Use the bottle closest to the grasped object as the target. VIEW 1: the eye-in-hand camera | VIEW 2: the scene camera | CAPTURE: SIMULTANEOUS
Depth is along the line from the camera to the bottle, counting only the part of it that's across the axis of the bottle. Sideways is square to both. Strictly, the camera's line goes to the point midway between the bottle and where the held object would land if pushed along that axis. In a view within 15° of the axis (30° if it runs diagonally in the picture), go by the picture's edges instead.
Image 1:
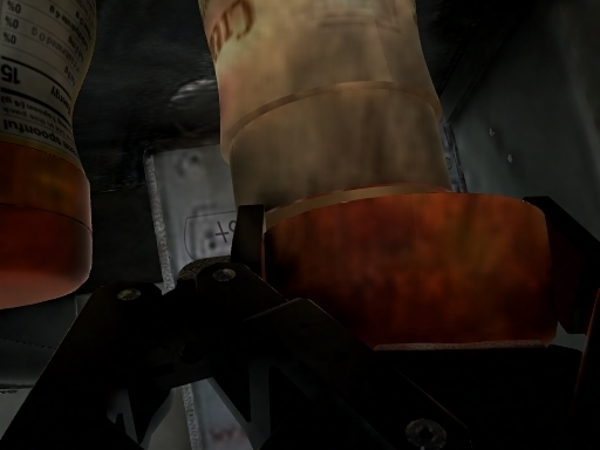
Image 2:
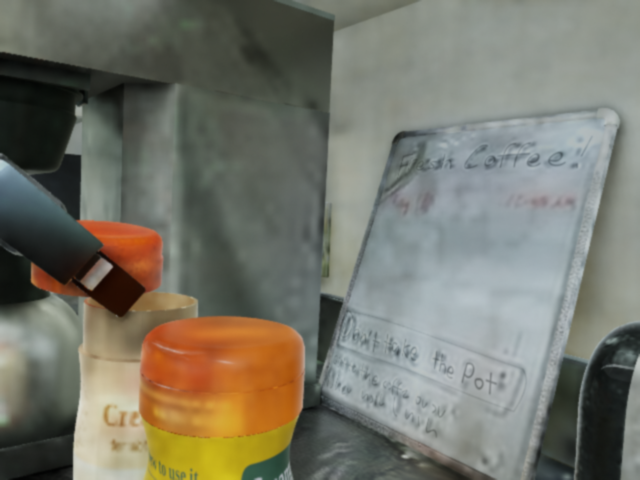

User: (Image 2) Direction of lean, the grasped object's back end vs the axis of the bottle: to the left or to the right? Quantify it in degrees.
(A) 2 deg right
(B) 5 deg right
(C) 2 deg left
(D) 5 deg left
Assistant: A
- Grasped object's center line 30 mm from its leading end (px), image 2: [101, 233]
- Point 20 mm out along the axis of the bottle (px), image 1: [356, 282]
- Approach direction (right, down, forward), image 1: [-0.15, -0.95, 0.26]
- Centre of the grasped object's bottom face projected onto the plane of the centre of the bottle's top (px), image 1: [389, 193]
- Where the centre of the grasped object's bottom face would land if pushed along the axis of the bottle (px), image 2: [98, 300]
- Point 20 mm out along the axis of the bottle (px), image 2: [143, 269]
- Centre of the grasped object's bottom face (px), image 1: [397, 235]
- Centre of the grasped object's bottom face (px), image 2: [98, 280]
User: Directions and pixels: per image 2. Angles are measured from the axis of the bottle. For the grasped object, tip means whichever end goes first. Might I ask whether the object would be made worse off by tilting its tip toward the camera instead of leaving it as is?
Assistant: No
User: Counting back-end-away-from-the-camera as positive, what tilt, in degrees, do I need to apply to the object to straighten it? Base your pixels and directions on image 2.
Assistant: 6 degrees
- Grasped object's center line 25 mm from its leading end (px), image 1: [405, 327]
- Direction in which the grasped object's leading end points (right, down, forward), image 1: [-0.04, -0.96, 0.27]
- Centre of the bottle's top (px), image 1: [345, 222]
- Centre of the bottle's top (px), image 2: [142, 300]
